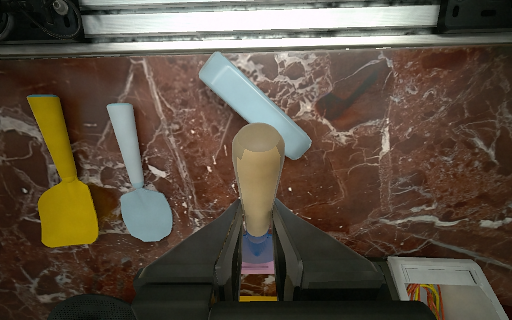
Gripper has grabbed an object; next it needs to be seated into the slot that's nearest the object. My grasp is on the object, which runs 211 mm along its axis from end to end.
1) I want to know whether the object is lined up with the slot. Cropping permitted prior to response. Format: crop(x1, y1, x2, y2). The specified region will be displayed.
crop(210, 190, 310, 290)
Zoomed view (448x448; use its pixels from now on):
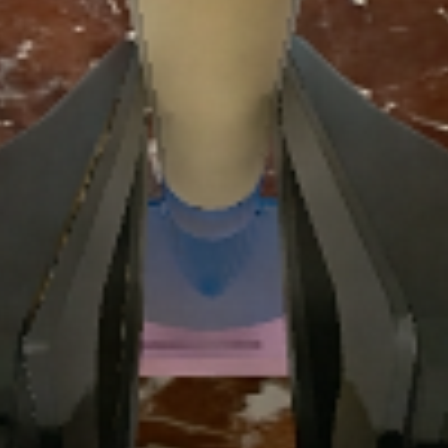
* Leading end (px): (209, 328)
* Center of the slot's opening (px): (200, 343)
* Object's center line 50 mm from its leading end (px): (210, 270)
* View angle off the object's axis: 13°
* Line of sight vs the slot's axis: 15°

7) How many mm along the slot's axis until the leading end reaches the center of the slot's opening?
Can't tell exactly when looking along the axis: probably 15 to 45 mm. A side view would settle it.
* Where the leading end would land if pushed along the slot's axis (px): (210, 358)
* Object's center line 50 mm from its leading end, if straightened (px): (206, 261)

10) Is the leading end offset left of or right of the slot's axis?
Right

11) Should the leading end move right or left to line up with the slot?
Left

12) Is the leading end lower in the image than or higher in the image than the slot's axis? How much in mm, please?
Lower, 4.0 mm

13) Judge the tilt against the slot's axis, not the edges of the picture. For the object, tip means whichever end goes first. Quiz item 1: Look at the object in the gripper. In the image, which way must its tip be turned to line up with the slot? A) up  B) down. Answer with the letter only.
B
